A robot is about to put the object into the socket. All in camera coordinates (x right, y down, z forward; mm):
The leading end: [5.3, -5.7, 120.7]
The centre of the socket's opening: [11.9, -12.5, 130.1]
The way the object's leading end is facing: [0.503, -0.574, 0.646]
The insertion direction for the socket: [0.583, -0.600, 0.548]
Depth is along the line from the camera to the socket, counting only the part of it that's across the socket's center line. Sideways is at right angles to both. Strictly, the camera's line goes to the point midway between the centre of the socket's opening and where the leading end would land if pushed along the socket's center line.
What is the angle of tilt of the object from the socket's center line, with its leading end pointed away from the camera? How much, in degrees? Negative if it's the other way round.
7.1
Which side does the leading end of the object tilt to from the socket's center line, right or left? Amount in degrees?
left, 2.2°
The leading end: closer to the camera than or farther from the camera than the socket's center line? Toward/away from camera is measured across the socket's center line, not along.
closer
